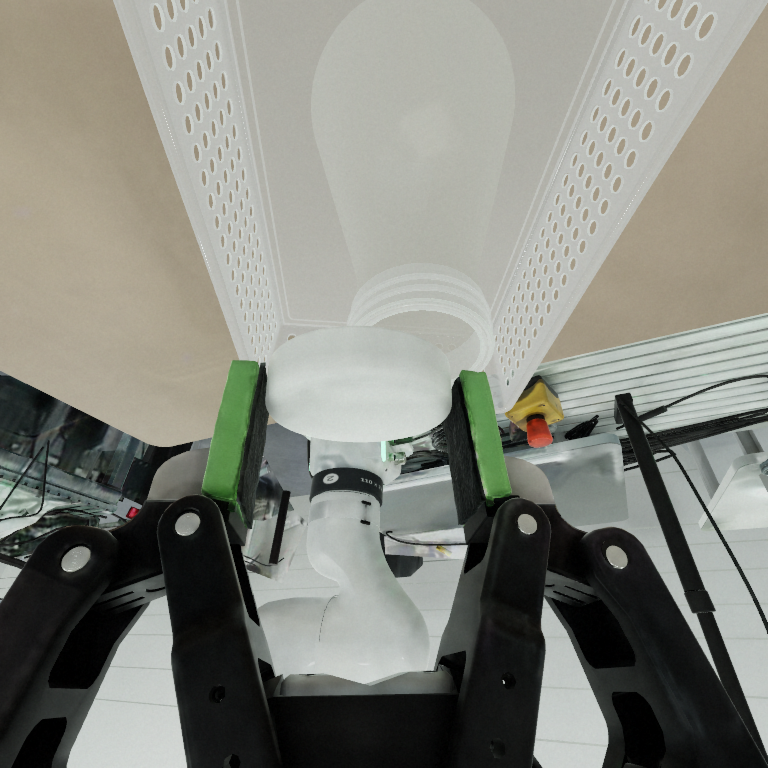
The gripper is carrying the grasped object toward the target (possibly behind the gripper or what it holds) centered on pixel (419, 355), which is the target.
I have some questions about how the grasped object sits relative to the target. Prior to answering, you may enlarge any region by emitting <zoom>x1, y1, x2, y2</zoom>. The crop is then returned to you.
<zoom>140, 120, 580, 560</zoom>
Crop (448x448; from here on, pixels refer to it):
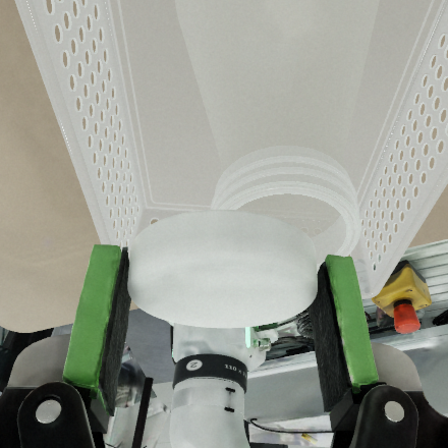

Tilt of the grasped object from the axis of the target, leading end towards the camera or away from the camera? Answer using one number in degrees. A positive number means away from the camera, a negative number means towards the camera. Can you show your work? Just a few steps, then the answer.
Leading end at (224, 256)
10 mm back along its center line: (224, 288)
If it were straight, that would be at (222, 285)
The difference has a component of 3.4 px away from the camera
At about 1.91 px/mm, that's 3.4 / 1.91 = 1.8 mm
Its rear end leans asin(1.8 / 10) = 10° that way, so its leading end points towards the camera
Answer: -10

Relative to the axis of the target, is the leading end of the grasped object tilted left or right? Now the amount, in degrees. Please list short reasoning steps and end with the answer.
Leading end at (224, 256)
10 mm back along its center line: (224, 288)
If it were straight, that would be at (222, 285)
The difference has a component of 1.2 px right
At about 3.55 px/mm, that's 1.2 / 3.55 = 0.3 mm
Its rear end leans asin(0.3 / 10) = 2° that way, so its leading end points left
Answer: left, 2°
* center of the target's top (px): (284, 239)
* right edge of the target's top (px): (361, 241)
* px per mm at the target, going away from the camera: 2.1
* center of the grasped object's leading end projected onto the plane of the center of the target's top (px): (225, 238)
